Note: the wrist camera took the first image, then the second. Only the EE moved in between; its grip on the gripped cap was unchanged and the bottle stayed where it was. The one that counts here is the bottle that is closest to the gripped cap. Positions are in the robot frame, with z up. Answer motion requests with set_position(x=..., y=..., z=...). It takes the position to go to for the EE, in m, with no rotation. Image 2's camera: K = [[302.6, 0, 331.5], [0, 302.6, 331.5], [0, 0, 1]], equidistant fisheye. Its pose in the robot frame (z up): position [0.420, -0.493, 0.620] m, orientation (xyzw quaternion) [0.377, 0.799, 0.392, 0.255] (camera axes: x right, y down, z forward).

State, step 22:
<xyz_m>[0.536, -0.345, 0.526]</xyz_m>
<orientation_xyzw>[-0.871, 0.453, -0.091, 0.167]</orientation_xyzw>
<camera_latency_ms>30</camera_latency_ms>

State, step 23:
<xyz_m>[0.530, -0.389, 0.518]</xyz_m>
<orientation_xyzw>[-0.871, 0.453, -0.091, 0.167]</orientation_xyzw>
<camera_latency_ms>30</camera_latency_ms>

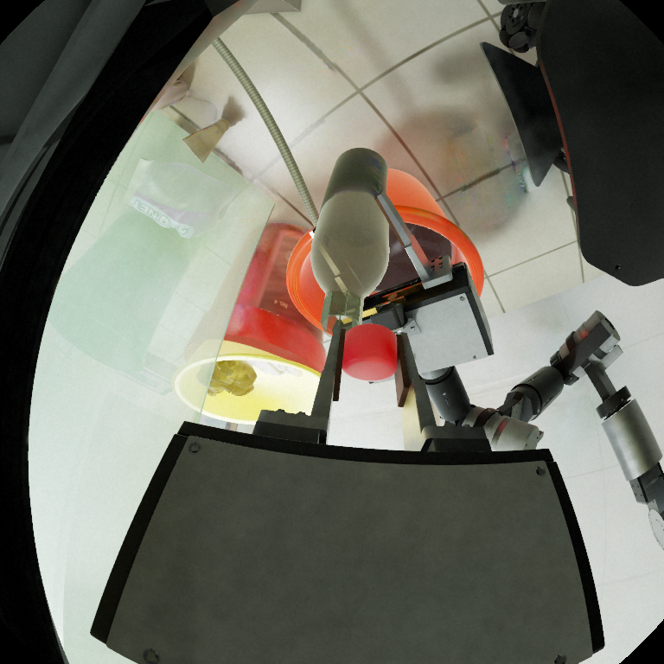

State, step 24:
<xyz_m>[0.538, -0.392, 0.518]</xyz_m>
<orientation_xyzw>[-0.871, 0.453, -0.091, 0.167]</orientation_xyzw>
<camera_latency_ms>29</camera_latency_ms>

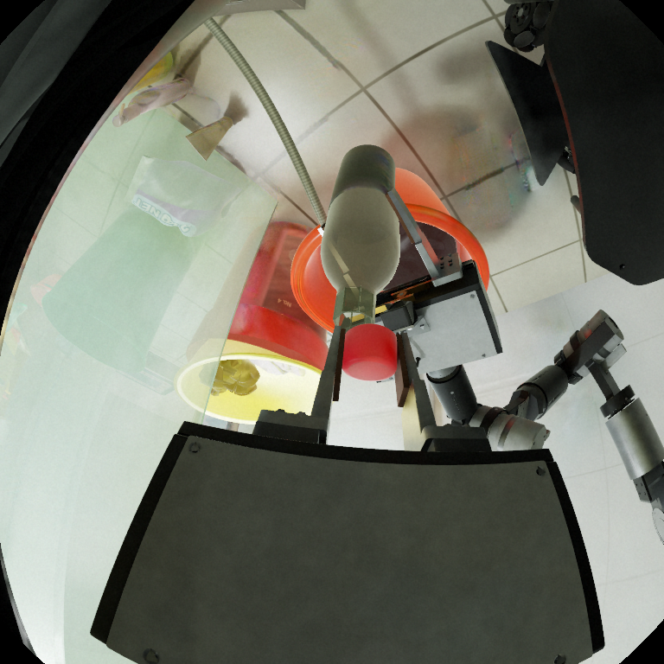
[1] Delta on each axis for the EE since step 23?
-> [0.008, -0.003, 0.000]
